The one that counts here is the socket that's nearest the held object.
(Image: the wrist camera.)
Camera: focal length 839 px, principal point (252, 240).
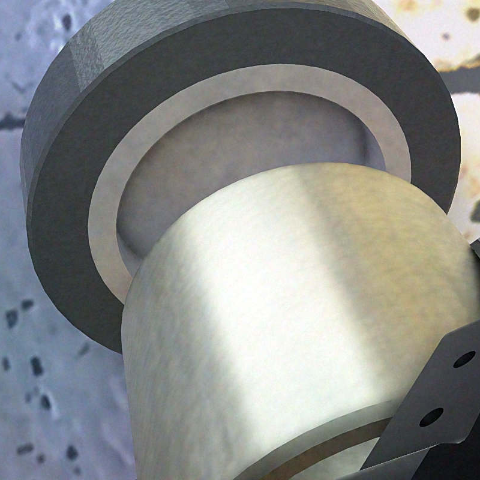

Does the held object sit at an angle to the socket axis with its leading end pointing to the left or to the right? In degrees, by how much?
Right, 1°
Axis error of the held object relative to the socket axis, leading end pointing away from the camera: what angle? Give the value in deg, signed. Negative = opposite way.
+8
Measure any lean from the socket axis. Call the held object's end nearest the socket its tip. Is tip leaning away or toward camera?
away
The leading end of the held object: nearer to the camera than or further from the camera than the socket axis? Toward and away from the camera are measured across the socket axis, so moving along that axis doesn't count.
Nearer
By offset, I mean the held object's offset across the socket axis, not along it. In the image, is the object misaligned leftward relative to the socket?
Yes
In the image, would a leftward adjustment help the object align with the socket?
No
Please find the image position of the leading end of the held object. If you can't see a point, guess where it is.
(298, 317)
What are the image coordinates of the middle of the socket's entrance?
(256, 215)
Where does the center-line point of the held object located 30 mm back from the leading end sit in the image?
(342, 426)
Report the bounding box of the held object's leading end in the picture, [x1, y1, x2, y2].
[120, 159, 465, 444]
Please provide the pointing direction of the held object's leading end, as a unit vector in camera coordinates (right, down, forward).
[-0.20, -0.53, 0.83]
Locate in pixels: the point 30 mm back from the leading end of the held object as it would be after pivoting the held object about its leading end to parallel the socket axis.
(352, 438)
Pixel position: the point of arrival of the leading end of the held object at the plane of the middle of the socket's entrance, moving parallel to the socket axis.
(236, 177)
